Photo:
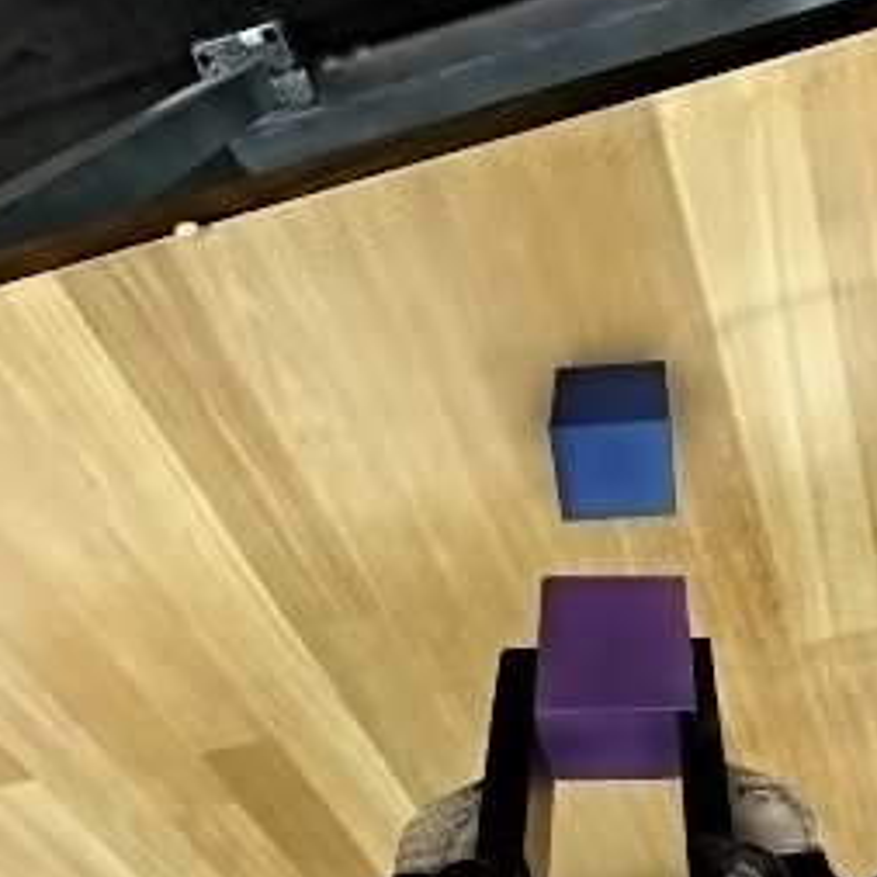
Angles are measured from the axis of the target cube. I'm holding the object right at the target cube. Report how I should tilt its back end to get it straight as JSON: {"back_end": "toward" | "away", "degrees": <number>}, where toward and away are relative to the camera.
{"back_end": "toward", "degrees": 12}
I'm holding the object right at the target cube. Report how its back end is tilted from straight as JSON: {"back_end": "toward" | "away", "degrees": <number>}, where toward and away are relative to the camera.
{"back_end": "away", "degrees": 12}
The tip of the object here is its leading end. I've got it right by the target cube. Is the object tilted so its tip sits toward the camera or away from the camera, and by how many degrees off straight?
Tip toward the camera, 12°
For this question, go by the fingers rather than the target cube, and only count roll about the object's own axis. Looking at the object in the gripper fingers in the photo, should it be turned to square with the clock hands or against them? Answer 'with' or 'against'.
against
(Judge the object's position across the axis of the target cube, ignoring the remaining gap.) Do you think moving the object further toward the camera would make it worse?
No
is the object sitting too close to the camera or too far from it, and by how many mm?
too far from the camera, 8.7 mm
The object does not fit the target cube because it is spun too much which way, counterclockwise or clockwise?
clockwise
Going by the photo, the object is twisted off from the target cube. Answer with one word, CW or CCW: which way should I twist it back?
CCW
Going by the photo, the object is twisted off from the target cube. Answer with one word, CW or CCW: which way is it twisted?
CW
